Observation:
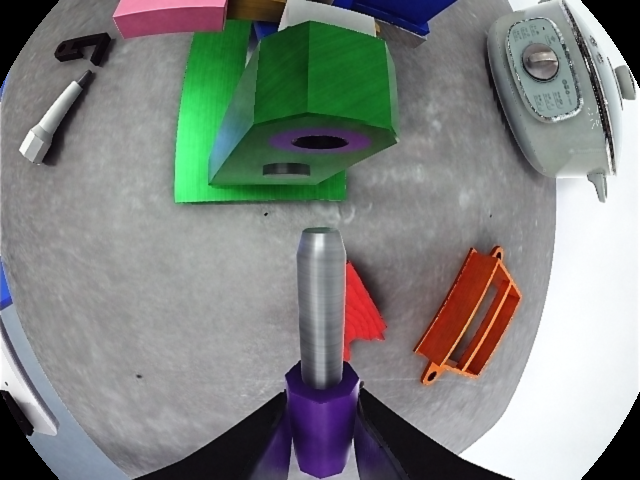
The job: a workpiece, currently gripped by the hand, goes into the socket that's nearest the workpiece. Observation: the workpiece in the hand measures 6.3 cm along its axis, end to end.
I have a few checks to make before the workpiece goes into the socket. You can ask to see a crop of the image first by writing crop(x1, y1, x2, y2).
crop(180, 50, 520, 390)
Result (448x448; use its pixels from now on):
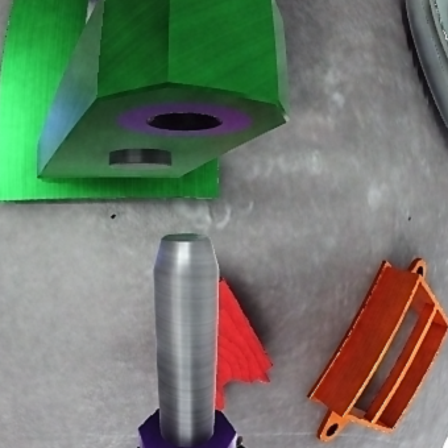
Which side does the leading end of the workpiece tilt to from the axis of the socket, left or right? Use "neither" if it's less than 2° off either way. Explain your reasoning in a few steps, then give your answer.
Leading end at (185, 236)
30 mm back along its center line: (187, 434)
If it were straight, that would be at (187, 433)
The difference has a component of 0.0 px right
At about 6.59 px/mm, that's 0.0 / 6.59 = 0.0 mm
Its back end leans asin(0.0 / 30) = 0° that way
Answer: neither
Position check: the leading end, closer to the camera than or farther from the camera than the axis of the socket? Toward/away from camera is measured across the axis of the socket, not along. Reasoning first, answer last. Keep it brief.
Leading end at (185, 236), socket at (184, 121)
Gap along the axis ≈ 14.8 mm
Pushed straight in, it lands at (185, 113)
Its miss has a component of 8.5 px closer to the camera
Scale that way ≈ 1.86 px/mm
Offset = 8.5 / 1.86 = 4.6 mm
Answer: closer
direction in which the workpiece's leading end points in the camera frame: [-0.01, -0.99, -0.16]
